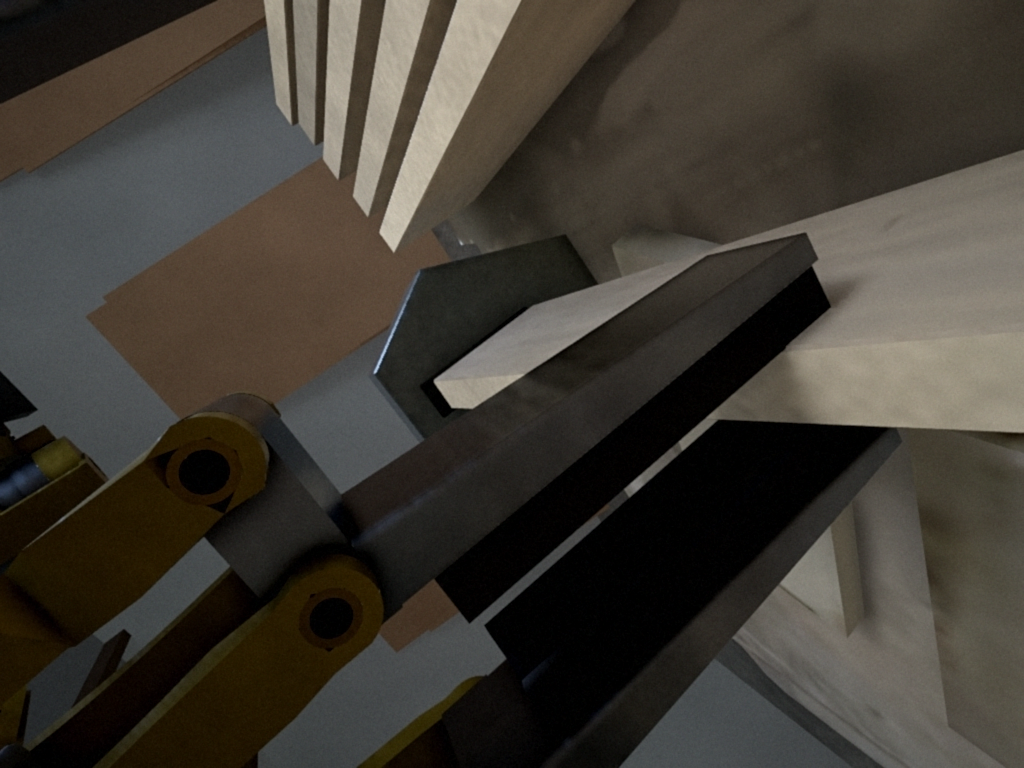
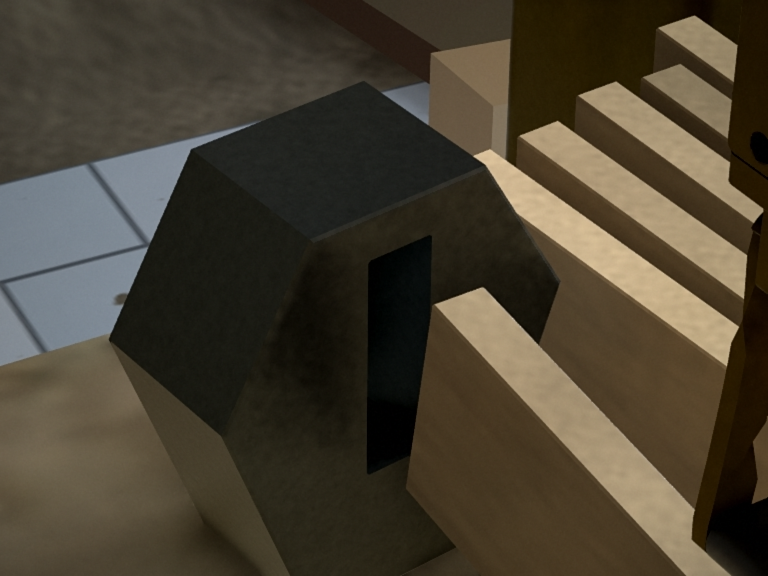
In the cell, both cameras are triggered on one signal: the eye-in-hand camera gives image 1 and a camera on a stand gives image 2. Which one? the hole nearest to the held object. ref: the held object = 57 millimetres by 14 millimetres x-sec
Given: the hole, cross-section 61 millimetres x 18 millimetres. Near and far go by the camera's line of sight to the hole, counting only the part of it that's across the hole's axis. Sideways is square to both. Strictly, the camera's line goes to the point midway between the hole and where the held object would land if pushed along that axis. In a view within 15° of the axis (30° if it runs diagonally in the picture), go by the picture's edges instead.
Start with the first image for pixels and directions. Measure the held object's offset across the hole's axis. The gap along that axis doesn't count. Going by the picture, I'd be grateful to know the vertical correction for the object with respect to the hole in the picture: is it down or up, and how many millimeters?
Down, 1.7 mm
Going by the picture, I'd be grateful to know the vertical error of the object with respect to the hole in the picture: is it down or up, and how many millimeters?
Up, 1.7 mm
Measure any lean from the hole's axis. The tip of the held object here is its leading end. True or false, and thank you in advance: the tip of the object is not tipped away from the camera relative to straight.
True
